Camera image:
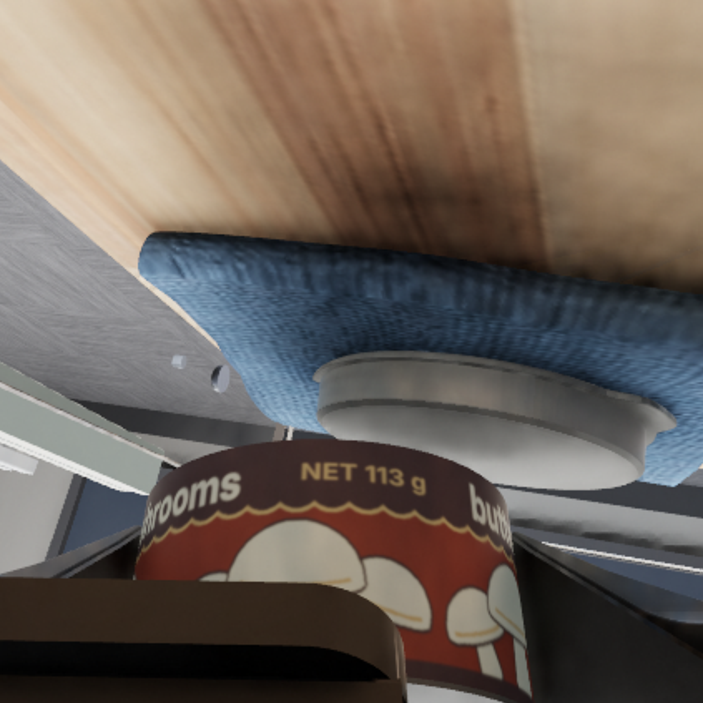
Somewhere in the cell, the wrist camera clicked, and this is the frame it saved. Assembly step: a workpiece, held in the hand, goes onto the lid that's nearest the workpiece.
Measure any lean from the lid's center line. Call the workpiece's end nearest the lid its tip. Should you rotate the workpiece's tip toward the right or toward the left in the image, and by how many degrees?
Toward the right, 10°

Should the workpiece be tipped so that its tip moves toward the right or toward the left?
Its tip should move toward the right.

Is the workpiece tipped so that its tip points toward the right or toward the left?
Its tip points toward the left.

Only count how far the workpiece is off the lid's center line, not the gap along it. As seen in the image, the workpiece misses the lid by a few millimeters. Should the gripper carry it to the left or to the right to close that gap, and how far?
To the right, 25 mm

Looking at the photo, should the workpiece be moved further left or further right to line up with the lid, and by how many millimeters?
Further right, 25 mm

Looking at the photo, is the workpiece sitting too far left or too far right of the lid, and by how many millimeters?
Too far left, 25 mm

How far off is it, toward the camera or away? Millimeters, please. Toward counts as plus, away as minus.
+5 mm

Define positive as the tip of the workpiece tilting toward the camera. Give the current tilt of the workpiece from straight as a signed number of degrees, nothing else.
-14

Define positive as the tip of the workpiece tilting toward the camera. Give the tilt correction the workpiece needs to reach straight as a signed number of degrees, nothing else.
14

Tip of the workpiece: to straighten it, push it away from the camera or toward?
Toward
